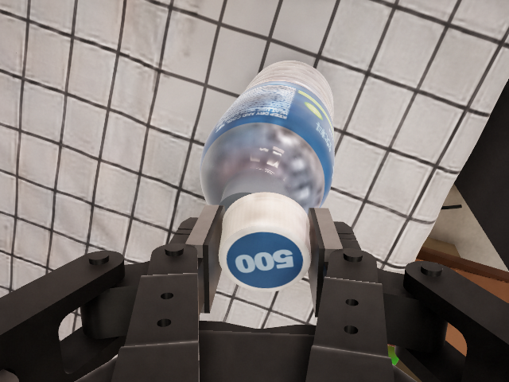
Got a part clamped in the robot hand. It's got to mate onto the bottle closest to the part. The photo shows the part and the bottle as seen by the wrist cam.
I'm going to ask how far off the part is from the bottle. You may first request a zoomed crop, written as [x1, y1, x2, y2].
[140, 120, 350, 330]
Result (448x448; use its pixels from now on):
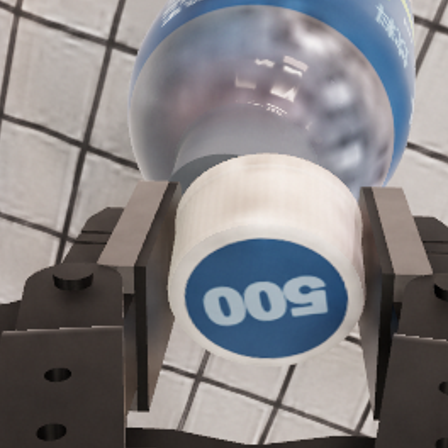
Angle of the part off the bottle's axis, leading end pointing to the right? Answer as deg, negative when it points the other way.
-9
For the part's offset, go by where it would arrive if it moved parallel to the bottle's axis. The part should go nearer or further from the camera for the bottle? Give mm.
Further, 3.8 mm.
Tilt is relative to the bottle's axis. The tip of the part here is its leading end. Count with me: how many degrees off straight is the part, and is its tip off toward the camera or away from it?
8 degrees, toward the camera.
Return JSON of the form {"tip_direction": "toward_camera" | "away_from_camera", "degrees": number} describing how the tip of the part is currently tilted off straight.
{"tip_direction": "toward_camera", "degrees": 8}
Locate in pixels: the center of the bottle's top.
(229, 218)
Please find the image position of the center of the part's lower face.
(268, 229)
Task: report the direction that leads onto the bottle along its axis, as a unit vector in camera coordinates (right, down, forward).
[0.16, -0.41, 0.90]
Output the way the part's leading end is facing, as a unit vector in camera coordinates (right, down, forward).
[0.04, -0.56, 0.82]
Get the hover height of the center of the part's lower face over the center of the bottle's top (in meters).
0.0061 m
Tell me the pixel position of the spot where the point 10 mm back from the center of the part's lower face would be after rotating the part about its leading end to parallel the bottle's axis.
(260, 261)
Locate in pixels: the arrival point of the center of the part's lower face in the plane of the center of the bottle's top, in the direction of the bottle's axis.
(273, 212)
